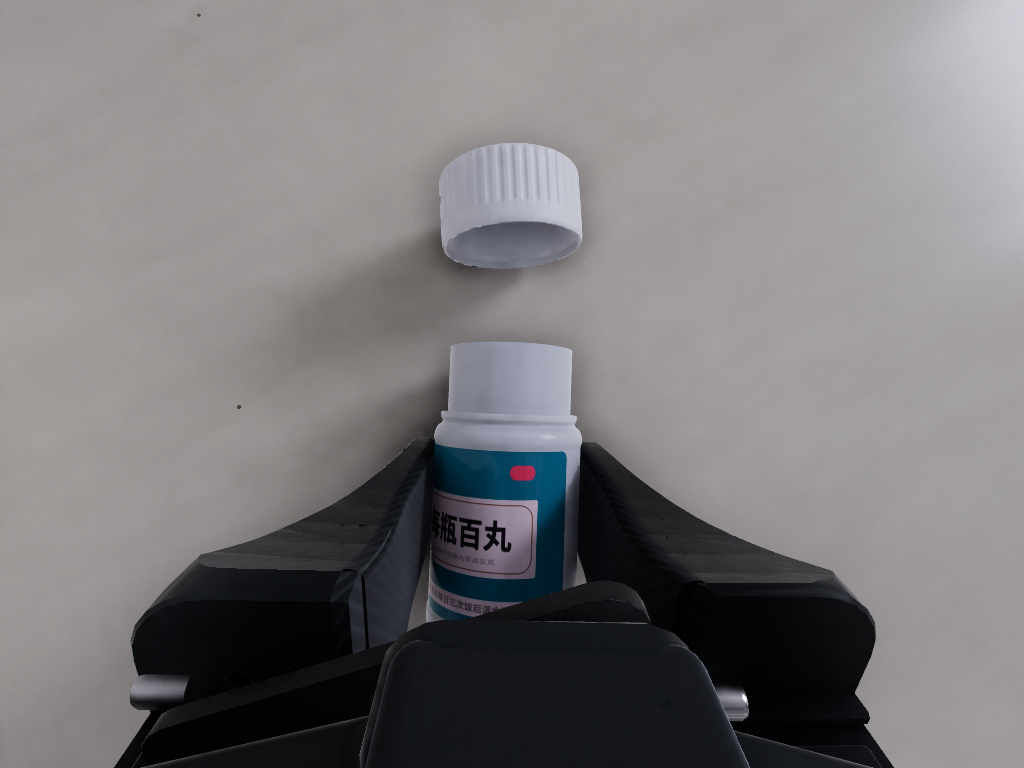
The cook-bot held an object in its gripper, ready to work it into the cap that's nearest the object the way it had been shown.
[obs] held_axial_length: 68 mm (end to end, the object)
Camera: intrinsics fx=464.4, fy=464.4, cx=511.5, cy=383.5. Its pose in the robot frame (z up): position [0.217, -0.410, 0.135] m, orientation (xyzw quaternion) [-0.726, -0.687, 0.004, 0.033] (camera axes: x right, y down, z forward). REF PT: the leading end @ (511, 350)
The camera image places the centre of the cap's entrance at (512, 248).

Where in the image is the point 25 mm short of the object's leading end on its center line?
(507, 449)
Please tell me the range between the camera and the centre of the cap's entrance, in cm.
12.3 cm
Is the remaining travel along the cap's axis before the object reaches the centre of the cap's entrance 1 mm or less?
no
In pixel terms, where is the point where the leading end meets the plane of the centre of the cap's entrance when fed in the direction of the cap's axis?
(505, 248)
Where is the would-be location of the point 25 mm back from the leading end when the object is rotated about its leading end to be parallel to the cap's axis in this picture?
(517, 449)
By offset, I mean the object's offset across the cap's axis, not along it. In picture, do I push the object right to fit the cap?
Yes
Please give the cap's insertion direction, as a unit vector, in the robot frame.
[-1.00, 0.00, 0.00]
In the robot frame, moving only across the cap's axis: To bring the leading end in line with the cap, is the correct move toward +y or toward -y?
+y
